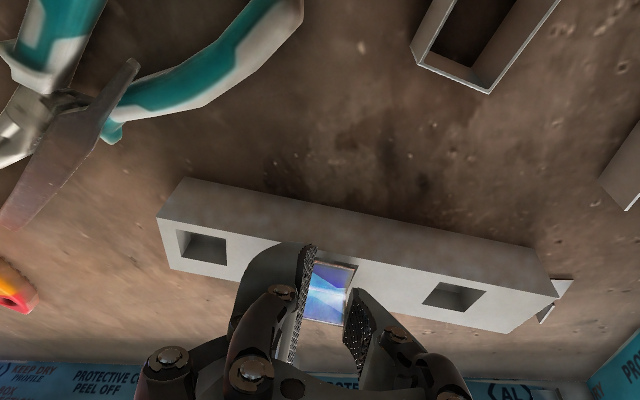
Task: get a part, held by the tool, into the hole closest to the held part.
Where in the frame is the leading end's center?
[328, 278]

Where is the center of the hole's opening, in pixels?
[329, 273]

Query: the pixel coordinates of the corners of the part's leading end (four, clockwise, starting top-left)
[311, 258], [354, 267], [345, 296], [304, 287]

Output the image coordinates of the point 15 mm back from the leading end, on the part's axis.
[327, 301]

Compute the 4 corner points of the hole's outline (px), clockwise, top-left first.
[309, 255], [358, 265], [347, 289], [303, 281]

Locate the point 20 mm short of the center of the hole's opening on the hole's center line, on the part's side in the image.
[326, 311]

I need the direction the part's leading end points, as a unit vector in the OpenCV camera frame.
[0.08, -0.48, 0.87]

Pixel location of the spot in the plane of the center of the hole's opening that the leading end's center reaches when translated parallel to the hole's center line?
[329, 273]

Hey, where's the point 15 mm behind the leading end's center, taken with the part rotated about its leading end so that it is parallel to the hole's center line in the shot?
[326, 306]

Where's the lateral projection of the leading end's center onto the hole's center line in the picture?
[329, 278]

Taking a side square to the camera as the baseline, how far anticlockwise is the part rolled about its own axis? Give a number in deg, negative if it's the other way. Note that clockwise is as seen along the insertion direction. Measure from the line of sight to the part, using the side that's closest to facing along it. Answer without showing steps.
-9

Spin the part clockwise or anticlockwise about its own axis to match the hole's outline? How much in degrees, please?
clockwise, 1°

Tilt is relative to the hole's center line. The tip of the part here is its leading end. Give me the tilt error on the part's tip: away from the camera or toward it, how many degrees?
Away from the camera, 13°
